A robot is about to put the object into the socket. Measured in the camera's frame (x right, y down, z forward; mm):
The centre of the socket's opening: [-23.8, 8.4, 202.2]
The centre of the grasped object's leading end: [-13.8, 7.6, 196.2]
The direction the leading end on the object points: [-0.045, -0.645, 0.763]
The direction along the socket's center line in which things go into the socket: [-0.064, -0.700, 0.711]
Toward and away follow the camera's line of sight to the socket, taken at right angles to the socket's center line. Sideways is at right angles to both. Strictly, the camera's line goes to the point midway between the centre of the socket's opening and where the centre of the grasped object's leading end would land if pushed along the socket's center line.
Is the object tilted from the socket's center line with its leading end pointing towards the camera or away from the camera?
Away
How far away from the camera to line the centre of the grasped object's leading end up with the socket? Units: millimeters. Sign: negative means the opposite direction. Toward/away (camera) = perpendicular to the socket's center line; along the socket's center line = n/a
5.4
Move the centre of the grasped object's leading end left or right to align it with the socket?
Left
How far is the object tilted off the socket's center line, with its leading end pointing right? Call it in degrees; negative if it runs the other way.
1.3
